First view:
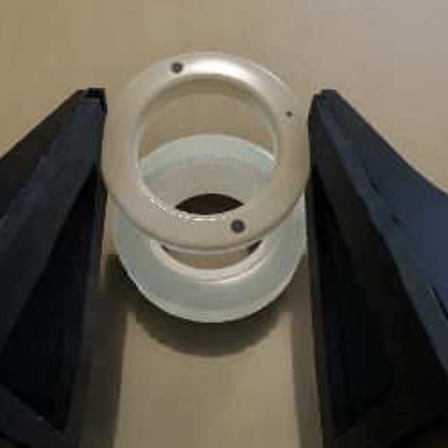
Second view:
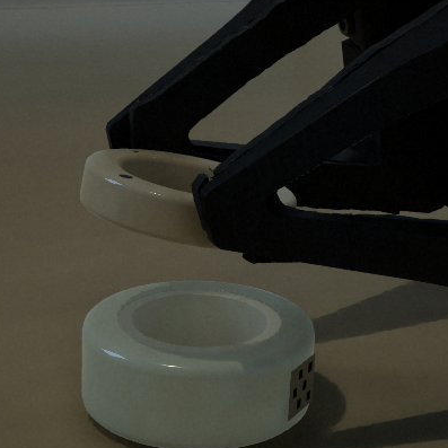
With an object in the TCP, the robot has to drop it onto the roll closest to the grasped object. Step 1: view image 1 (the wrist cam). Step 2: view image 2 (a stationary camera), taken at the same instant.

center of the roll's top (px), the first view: (209, 214)
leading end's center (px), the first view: (206, 157)
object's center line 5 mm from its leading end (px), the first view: (205, 148)
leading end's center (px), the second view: (185, 218)
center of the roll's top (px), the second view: (200, 319)
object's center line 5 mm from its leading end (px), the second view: (190, 192)
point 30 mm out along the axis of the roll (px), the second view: (206, 168)
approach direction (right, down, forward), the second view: [-0.09, 0.94, 0.32]
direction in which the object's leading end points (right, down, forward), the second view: [-0.23, 0.95, 0.22]
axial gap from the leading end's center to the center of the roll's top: 20.7 mm
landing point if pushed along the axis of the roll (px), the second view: (182, 322)
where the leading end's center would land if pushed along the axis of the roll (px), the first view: (208, 199)

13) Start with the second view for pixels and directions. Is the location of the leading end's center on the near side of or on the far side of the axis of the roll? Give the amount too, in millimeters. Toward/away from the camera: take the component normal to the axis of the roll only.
near side, 1.8 mm

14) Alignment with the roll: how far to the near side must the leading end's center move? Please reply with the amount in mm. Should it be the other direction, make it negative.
-1.8

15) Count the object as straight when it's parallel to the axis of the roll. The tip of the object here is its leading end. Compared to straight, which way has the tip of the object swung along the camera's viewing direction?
Toward the camera

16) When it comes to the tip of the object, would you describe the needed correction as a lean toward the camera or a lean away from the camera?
Away

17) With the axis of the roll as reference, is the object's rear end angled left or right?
right

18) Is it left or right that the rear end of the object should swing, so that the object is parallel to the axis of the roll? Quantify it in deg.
left, 9°
